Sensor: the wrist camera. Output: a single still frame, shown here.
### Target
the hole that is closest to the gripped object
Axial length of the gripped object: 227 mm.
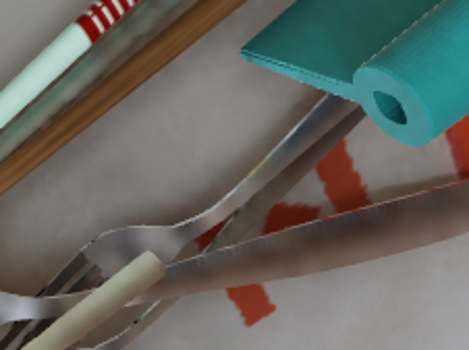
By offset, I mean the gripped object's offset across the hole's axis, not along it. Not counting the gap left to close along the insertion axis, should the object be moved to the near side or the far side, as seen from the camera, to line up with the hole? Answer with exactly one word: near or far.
far
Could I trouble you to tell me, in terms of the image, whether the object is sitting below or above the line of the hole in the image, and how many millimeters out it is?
Above, 3.8 mm
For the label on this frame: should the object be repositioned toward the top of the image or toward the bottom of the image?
Bottom
